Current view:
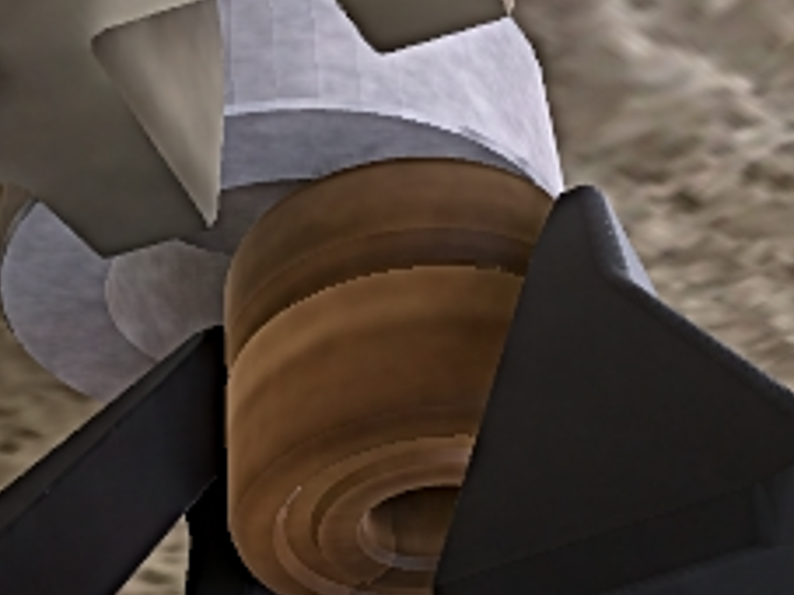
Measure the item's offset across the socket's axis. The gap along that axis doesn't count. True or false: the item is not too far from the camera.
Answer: True
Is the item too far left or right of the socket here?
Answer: right
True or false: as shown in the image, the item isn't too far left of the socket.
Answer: True
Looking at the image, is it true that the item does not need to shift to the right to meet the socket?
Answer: Yes
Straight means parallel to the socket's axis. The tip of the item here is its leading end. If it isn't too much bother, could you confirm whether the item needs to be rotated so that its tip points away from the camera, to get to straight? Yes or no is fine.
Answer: No
